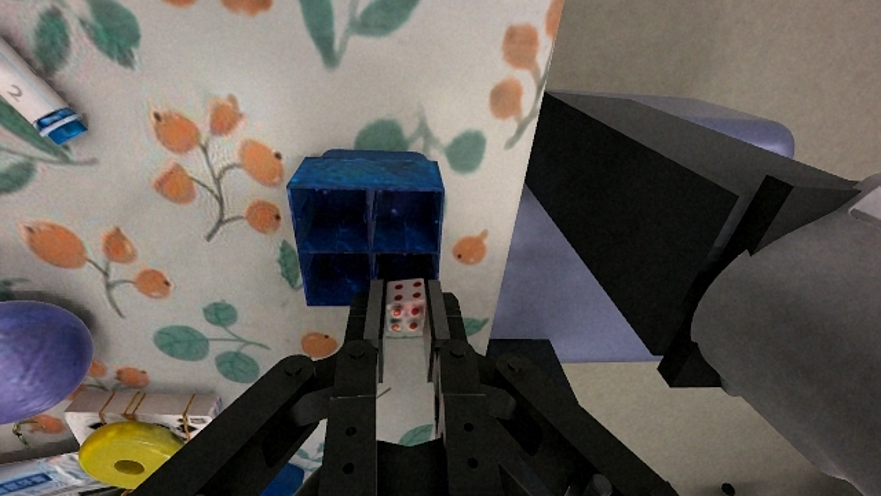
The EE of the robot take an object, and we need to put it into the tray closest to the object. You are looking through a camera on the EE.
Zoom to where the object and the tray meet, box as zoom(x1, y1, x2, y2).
zoom(320, 220, 460, 360)
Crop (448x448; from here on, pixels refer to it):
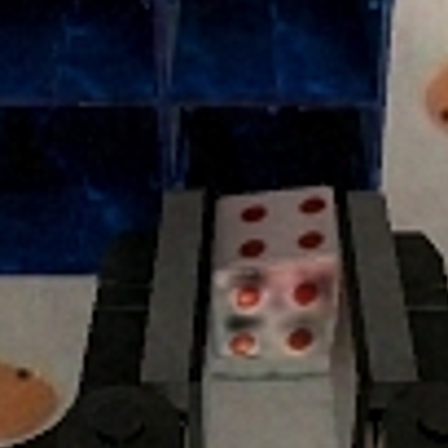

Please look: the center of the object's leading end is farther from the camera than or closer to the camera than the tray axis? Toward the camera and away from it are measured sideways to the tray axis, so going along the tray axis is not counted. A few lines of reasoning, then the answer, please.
Leading end at (274, 231), tray at (271, 192)
Gap along the axis ≈ 11.9 mm
Pushed straight in, it lands at (273, 180)
Its miss has a component of 12.5 px closer to the camera
Scale that way ≈ 5.65 px/mm
Offset = 12.5 / 5.65 = 2.2 mm
=> Closer

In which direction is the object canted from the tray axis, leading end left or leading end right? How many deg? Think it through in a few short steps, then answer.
Leading end at (274, 231)
10 mm back along its center line: (275, 280)
If it were straight, that would be at (275, 279)
The difference has a component of 0.5 px right
At about 7.75 px/mm, that's 0.5 / 7.75 = 0.1 mm
Its back end leans asin(0.1 / 10) = 1° that way, so its leading end points left
=> Left, 1 deg
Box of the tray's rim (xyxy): [168, 107, 376, 271]
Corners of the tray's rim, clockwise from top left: (168, 107), (376, 109), (364, 270), (173, 271)
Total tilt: 1 deg
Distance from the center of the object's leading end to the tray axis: 2.2 mm
